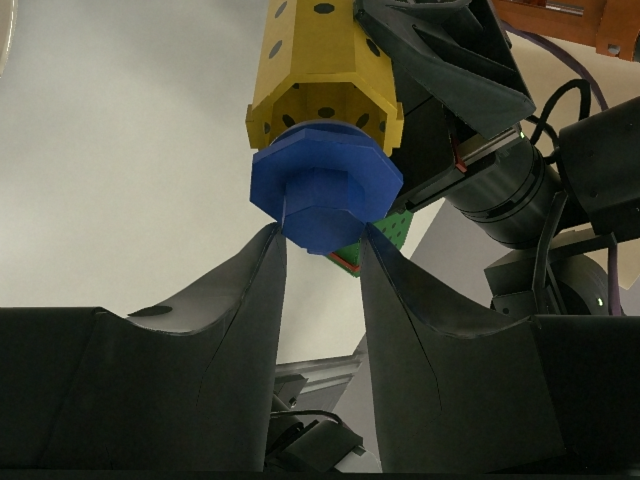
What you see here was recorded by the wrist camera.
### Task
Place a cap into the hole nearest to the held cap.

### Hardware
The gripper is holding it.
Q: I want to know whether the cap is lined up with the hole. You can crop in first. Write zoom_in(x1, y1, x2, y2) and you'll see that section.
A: zoom_in(200, 40, 430, 270)
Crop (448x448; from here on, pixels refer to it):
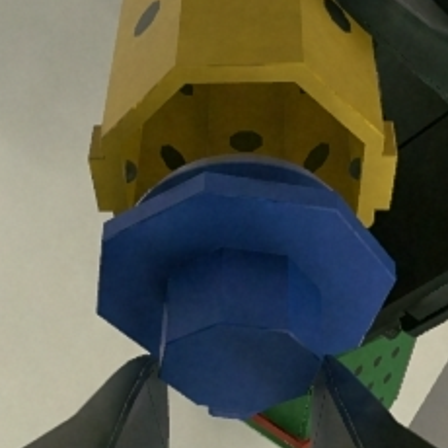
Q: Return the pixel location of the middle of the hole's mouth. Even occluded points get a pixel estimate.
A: (242, 185)
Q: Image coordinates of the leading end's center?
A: (242, 228)
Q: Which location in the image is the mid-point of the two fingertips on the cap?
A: (236, 337)
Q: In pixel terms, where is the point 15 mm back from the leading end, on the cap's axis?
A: (240, 298)
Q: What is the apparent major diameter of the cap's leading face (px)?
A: 211
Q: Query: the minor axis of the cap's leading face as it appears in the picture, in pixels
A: 143
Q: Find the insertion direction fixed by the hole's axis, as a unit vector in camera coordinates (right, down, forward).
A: [0.02, -0.81, 0.58]
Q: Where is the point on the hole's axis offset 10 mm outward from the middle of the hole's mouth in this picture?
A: (241, 227)
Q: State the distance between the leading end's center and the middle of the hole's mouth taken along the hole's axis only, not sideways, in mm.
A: 5.0
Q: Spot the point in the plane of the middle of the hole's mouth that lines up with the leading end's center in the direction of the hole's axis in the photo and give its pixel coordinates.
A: (242, 208)
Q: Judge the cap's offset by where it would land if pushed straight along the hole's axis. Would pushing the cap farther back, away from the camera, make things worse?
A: Yes
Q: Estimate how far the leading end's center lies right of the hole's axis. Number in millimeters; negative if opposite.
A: 0.2
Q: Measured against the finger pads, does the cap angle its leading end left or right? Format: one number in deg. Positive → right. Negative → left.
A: 1
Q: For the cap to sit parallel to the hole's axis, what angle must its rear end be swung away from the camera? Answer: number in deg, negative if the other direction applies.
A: -5
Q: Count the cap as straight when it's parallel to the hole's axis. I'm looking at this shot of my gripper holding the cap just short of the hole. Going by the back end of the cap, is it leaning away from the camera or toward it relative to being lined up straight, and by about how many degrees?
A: Away from the camera, 5°
